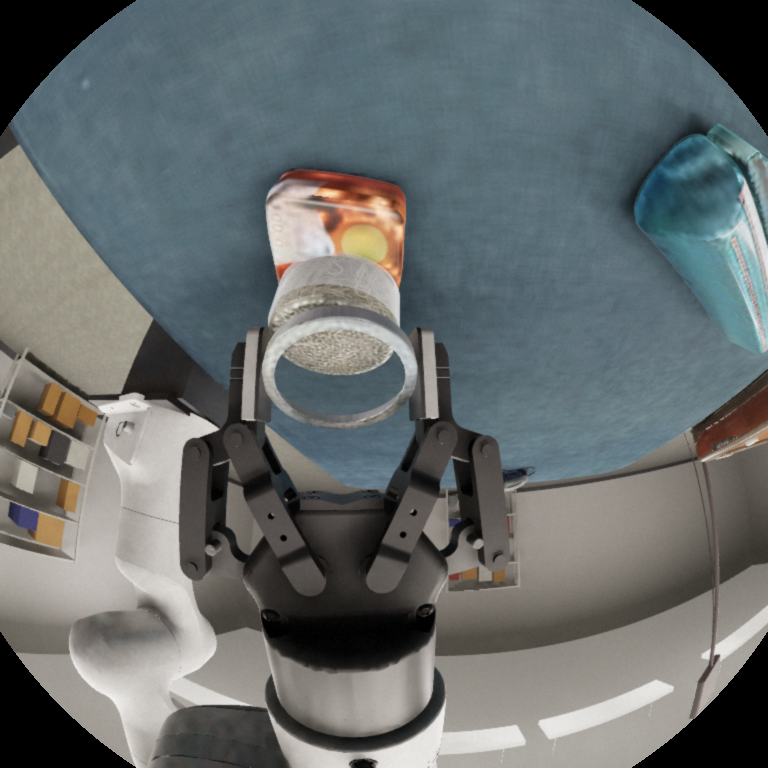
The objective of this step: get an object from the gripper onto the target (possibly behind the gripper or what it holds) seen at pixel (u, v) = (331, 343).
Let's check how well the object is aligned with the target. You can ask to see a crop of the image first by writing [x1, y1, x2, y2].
[190, 230, 450, 490]
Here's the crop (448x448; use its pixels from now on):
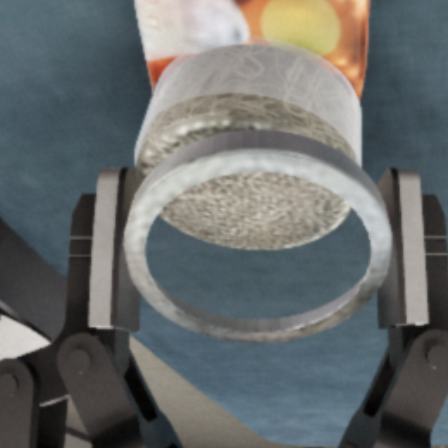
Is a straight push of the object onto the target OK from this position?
No. Swing the object's tail end 4.1° left and 15.8° away from the camera, pivoting on its leading end. Move the object 5.0 mm left. Then push it straight on.
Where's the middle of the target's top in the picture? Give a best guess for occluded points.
[243, 196]
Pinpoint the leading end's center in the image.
[258, 240]
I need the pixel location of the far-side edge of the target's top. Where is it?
[237, 251]
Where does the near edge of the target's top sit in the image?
[252, 120]
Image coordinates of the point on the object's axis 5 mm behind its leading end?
[258, 255]
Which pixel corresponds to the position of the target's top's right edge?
[352, 211]
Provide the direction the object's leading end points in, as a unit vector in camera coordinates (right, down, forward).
[-0.10, -0.72, 0.69]
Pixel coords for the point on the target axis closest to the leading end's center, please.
[237, 238]
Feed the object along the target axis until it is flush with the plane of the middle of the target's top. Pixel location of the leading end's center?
[263, 198]
